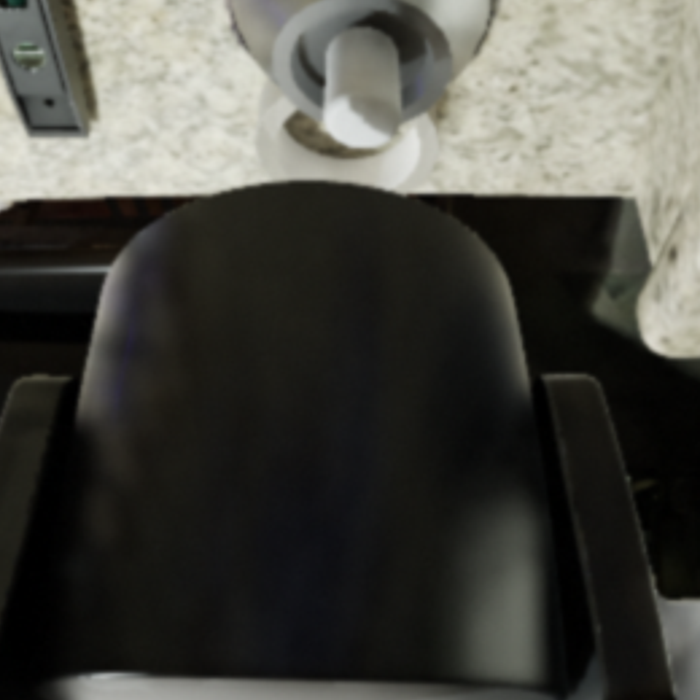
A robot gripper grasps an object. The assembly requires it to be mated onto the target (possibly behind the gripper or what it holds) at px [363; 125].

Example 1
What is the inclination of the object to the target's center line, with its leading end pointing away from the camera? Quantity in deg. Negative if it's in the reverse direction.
6

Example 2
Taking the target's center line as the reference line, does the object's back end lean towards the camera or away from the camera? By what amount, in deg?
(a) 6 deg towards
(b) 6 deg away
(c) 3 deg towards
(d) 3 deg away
a

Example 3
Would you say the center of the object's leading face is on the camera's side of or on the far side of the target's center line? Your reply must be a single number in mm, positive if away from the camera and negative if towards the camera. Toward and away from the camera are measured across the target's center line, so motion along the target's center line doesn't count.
0.4

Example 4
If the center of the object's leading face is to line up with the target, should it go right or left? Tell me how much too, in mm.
6.7 mm right

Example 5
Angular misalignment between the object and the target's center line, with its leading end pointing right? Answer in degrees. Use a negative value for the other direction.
-3

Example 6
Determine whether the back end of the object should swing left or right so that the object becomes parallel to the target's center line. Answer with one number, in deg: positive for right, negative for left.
-3
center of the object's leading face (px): (306, 332)
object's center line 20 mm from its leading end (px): (305, 479)
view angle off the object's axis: 54 deg

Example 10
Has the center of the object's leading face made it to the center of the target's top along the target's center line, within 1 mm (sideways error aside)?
no
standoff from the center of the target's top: 36.5 mm
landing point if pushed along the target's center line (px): (319, 125)
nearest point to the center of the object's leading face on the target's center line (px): (360, 333)
